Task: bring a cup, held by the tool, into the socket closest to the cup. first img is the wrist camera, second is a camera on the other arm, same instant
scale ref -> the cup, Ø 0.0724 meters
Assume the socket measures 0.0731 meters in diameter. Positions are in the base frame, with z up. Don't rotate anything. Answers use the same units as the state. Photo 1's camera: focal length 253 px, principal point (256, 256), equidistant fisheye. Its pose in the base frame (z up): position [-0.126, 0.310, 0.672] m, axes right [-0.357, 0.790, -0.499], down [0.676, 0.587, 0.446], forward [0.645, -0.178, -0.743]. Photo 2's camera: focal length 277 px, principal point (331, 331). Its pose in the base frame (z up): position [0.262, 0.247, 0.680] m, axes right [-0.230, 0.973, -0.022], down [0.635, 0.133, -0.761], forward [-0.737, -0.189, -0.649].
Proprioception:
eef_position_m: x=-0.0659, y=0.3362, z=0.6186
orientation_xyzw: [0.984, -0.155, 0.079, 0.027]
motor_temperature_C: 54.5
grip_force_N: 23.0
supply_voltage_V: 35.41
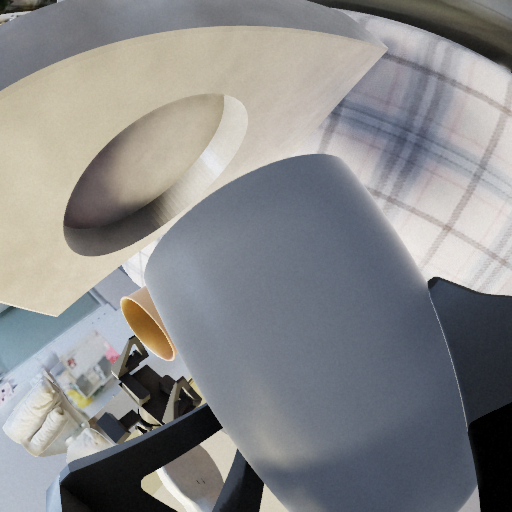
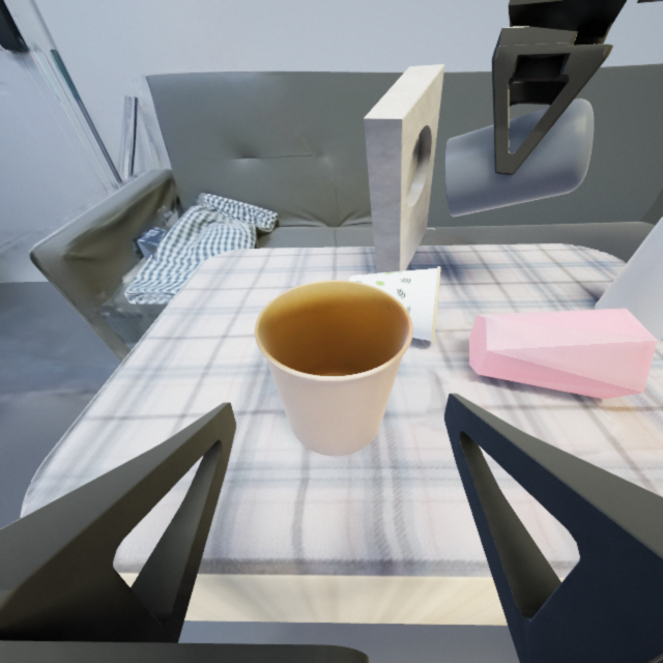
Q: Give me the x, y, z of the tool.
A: x=-0.0659, y=0.3362, z=0.6186
